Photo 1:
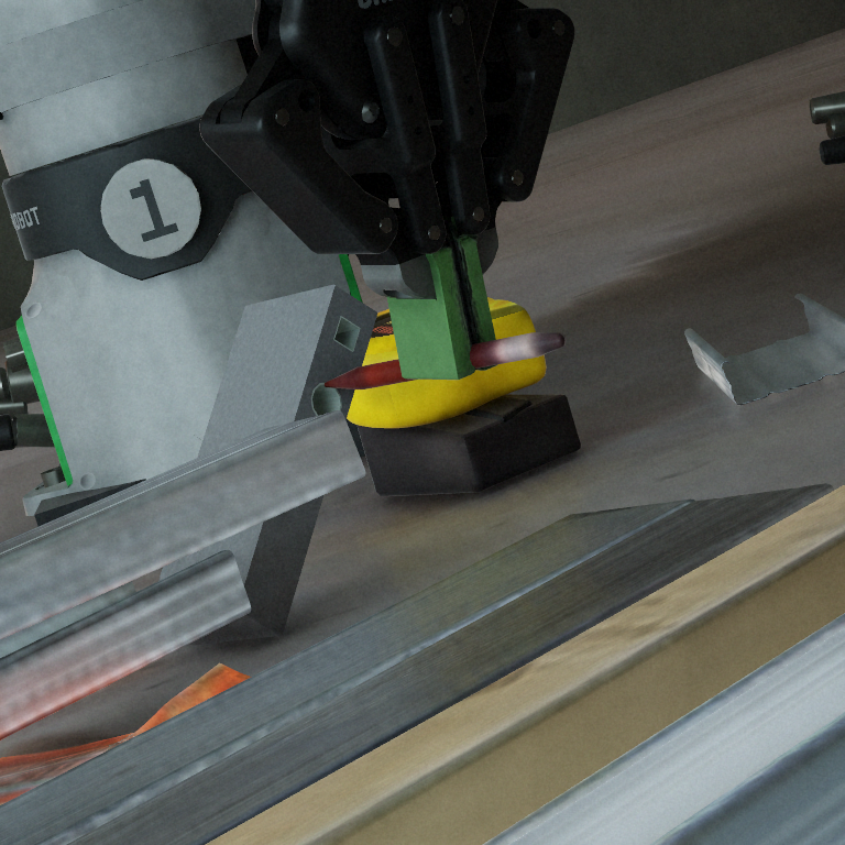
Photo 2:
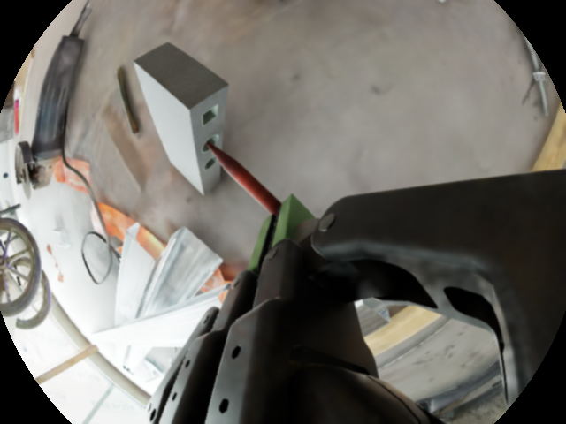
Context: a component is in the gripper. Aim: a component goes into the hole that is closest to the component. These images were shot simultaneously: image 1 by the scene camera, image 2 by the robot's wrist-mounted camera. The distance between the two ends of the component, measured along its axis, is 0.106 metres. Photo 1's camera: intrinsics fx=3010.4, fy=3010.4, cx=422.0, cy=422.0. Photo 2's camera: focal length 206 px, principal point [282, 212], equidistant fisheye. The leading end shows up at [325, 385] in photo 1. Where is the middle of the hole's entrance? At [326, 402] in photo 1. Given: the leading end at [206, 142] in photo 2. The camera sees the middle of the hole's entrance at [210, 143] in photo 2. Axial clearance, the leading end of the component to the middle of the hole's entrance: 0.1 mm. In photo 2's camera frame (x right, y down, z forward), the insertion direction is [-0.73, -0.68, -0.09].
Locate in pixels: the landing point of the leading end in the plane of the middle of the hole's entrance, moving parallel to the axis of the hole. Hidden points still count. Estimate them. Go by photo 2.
[206, 141]
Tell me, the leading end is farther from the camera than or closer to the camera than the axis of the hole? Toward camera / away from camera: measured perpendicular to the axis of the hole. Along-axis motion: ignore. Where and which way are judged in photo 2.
Closer
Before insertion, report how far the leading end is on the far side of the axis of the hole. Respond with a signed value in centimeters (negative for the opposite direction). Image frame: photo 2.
-0.52
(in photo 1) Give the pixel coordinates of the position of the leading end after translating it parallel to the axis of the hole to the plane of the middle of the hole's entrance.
[324, 385]
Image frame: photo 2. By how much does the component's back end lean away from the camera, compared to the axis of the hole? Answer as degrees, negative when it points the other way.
+1
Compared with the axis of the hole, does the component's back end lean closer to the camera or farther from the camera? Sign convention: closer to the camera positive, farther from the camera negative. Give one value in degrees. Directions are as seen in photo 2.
-1
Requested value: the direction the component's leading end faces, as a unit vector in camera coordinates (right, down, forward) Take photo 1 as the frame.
[-0.65, 0.11, 0.75]
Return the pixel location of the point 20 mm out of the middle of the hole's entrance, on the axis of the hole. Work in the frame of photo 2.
[237, 169]
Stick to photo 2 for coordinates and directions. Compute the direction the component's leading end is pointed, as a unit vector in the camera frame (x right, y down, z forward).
[-0.72, -0.69, -0.10]
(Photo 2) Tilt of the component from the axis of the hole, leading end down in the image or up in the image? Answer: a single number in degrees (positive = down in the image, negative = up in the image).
-1
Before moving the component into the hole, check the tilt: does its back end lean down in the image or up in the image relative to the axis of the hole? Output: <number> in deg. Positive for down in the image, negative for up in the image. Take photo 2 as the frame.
+1
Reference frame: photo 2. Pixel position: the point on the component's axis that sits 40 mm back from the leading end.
[265, 198]
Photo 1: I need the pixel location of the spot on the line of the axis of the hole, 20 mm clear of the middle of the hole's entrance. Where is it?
[369, 393]
